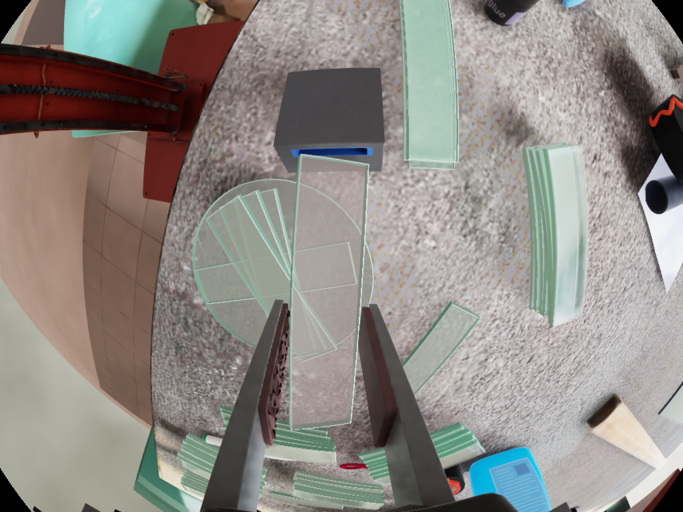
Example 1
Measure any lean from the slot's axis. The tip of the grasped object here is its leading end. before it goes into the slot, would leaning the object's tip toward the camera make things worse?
yes
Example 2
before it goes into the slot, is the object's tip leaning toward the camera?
yes
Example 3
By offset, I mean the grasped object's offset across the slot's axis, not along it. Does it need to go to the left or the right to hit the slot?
left
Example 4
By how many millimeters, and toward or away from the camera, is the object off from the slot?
1.9 mm toward the camera.
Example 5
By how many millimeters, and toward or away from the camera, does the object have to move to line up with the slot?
1.9 mm away from the camera.
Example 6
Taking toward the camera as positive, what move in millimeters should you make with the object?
-1.9 mm
